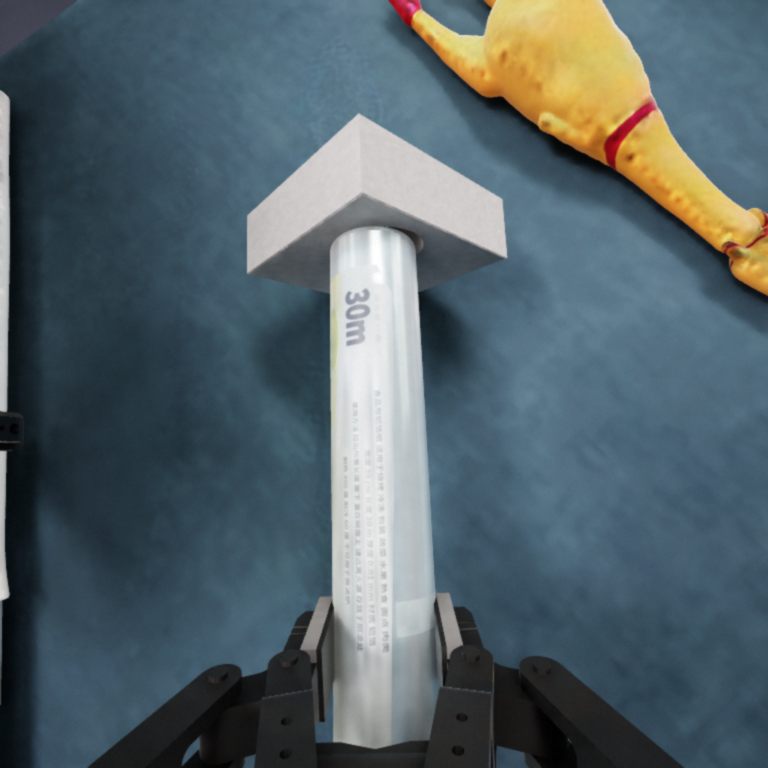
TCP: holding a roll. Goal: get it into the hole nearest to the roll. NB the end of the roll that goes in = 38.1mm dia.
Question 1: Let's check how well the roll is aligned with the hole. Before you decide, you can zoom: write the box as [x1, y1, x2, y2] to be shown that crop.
[160, 210, 610, 660]
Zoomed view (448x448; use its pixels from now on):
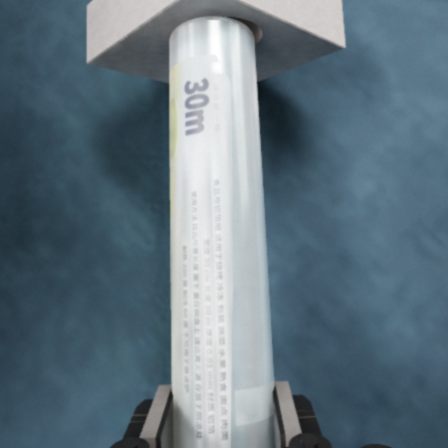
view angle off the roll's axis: 60 degrees
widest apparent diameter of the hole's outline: 85 px
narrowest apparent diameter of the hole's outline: 38 px
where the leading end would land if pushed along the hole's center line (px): (211, 34)
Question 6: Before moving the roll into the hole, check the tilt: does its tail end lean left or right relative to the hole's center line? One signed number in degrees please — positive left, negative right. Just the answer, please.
0
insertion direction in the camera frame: [-0.04, -0.99, 0.14]
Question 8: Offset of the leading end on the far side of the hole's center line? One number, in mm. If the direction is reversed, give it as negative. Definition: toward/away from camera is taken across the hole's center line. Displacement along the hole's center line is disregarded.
-4
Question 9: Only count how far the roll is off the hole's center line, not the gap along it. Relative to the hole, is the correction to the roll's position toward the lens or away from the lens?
Away from the lens
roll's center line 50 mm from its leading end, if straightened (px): (216, 146)
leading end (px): (211, 37)
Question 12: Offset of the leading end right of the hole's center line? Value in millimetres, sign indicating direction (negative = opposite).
-4
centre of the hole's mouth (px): (219, 37)
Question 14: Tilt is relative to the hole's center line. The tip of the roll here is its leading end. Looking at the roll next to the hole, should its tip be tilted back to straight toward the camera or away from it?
Its tip should be tilted back toward the camera.
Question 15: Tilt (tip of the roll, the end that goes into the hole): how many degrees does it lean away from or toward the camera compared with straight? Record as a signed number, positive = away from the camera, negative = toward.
5°
